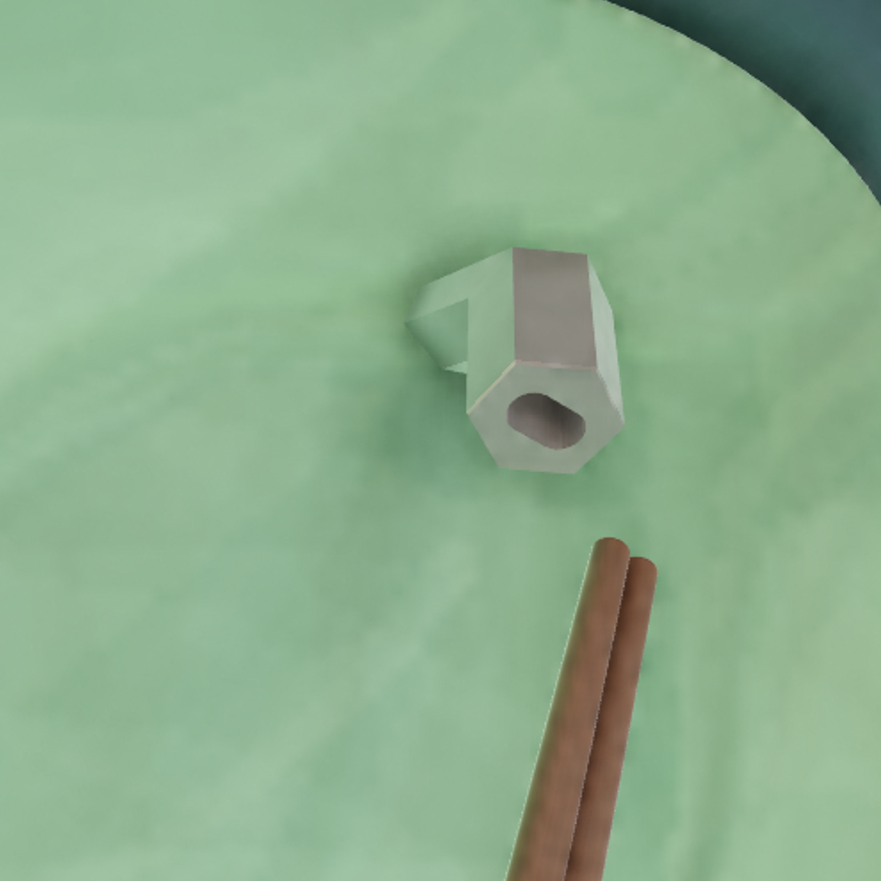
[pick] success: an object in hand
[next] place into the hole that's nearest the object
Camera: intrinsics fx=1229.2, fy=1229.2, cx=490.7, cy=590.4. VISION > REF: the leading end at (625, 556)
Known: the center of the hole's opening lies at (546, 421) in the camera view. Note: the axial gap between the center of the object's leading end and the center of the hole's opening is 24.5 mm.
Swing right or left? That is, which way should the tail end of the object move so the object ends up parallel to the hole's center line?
Right
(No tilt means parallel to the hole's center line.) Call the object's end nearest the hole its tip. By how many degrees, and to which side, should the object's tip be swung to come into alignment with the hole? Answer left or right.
14 degrees, left
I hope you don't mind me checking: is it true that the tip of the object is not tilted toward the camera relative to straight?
No
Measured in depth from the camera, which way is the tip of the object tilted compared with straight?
Toward the camera
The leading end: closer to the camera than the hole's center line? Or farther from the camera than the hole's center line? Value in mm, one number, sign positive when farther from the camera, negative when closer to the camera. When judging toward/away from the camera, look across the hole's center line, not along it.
-2
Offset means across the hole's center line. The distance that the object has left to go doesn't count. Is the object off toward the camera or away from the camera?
toward the camera
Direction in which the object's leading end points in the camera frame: [0.23, -0.76, 0.60]
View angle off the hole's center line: 41 deg
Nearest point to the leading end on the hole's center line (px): (553, 576)
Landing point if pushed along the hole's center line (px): (610, 401)
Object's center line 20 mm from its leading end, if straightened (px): (641, 716)
